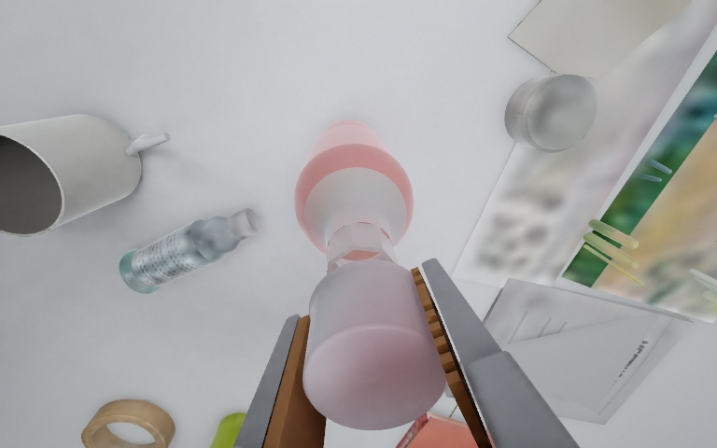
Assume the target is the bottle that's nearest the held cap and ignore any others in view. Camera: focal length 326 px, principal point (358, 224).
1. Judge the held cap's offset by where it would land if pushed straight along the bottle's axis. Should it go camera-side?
No.
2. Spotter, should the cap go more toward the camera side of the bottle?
No
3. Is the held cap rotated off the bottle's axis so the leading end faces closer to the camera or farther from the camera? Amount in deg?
0 deg
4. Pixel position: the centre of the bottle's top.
(362, 278)
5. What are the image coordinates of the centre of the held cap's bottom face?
(369, 311)
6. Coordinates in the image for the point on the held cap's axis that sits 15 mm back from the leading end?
(373, 355)
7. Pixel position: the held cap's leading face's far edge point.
(373, 356)
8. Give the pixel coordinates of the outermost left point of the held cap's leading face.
(309, 318)
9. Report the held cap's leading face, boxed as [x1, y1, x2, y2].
[308, 259, 428, 357]
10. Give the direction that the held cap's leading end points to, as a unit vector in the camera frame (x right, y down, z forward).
[-0.03, -0.40, 0.92]
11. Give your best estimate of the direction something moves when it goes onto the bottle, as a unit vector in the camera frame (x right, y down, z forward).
[-0.04, -0.39, 0.92]
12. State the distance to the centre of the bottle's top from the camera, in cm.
10.5 cm
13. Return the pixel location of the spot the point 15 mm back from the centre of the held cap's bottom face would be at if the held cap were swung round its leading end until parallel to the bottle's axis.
(374, 355)
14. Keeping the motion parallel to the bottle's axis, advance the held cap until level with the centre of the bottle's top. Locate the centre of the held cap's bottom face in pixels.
(364, 273)
